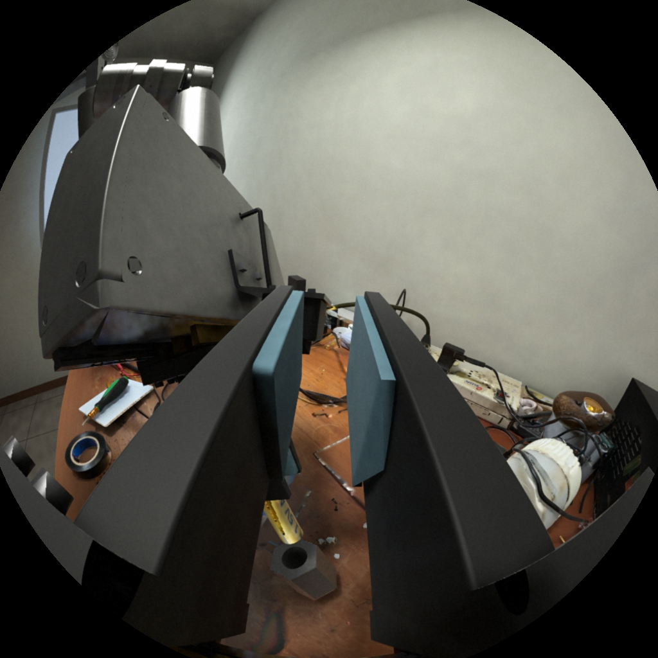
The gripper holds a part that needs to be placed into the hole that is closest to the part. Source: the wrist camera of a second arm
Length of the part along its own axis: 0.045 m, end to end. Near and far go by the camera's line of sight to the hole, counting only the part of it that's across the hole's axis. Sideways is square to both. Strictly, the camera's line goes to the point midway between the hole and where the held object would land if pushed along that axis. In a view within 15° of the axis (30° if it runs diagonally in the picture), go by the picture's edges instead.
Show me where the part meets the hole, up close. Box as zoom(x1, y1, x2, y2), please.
zoom(250, 500, 370, 620)
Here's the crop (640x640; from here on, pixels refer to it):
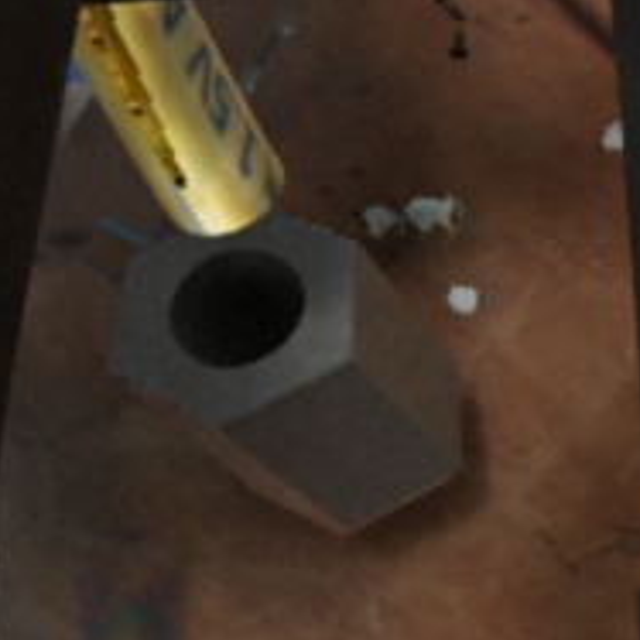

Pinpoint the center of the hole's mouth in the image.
[232, 307]

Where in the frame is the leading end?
[223, 193]

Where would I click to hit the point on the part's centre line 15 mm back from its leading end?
[169, 101]

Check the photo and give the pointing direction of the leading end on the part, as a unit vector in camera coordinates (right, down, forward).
[0.31, 0.95, -0.03]

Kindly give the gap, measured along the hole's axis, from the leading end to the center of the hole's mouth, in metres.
0.0282

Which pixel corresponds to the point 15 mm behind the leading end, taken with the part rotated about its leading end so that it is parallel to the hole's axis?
[165, 120]

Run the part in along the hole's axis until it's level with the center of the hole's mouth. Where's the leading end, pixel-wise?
[315, 302]

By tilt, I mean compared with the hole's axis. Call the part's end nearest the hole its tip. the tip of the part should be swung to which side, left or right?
right

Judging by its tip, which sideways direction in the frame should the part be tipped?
Right

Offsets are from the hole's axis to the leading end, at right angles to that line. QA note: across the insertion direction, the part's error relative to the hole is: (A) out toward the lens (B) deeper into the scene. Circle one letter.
A

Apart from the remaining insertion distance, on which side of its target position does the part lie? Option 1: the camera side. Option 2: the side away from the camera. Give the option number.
1

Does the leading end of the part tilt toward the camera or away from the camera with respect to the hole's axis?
Toward

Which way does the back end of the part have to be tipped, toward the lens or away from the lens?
Toward the lens
